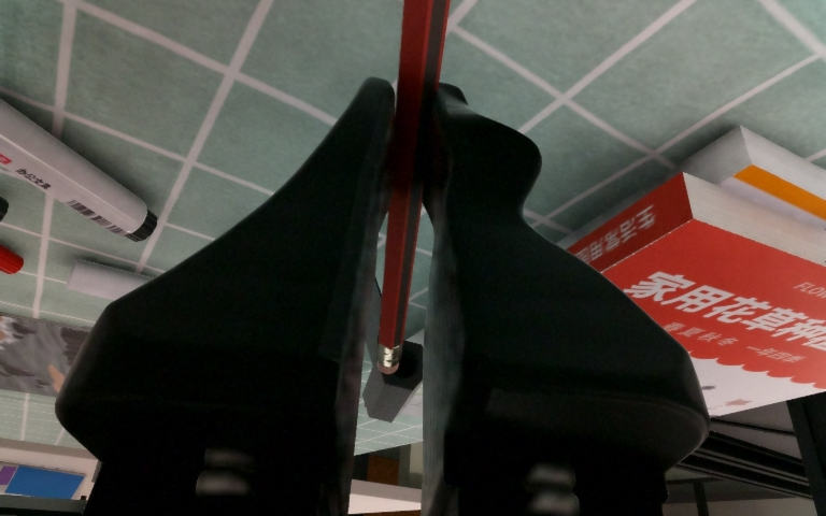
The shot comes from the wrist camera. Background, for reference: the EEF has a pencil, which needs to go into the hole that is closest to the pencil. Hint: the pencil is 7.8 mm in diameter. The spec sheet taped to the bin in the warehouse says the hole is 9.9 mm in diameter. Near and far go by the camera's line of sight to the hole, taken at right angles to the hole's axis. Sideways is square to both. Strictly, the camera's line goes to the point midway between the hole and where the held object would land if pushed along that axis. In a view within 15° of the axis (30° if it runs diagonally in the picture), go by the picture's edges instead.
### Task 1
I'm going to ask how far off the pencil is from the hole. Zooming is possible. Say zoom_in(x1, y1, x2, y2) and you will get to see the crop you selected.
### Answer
zoom_in(330, 320, 450, 440)
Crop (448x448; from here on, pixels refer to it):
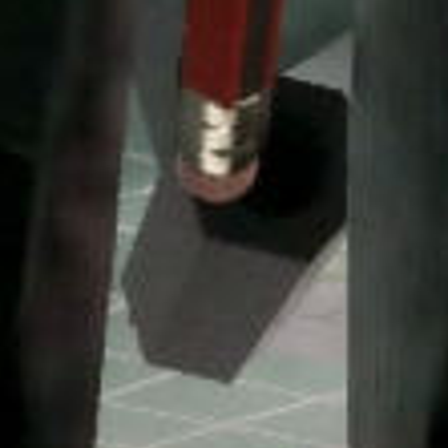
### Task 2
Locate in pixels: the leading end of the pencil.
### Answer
(215,170)
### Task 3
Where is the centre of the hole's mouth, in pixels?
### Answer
(276,161)
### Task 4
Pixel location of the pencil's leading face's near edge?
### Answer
(198,203)
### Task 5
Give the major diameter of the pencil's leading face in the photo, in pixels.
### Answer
80 px
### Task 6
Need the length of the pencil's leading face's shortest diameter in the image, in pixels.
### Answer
71 px
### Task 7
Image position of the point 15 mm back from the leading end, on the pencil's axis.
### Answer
(225,81)
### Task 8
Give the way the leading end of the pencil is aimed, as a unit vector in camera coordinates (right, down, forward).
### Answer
[-0.09, 0.63, 0.77]
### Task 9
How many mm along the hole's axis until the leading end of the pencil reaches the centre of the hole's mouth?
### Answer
5.7 mm
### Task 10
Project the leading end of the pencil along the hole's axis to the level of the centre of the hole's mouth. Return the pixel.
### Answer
(207,190)
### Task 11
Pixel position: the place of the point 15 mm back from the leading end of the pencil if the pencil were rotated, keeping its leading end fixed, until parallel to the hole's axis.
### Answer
(241,113)
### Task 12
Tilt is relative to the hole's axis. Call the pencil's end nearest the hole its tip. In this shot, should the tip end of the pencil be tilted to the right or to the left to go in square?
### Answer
It should be tilted to the left.
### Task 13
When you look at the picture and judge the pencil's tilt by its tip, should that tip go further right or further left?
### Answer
The tip should go further left.
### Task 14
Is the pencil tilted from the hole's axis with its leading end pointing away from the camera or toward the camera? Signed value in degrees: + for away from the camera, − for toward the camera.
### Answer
-7.4
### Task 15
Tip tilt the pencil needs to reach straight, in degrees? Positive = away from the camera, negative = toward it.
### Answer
+7.4°
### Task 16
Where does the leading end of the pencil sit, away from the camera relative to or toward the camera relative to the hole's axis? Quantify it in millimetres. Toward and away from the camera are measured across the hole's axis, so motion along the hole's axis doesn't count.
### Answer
toward, 5.2 mm
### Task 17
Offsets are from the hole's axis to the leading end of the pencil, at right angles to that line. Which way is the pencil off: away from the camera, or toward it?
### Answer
toward
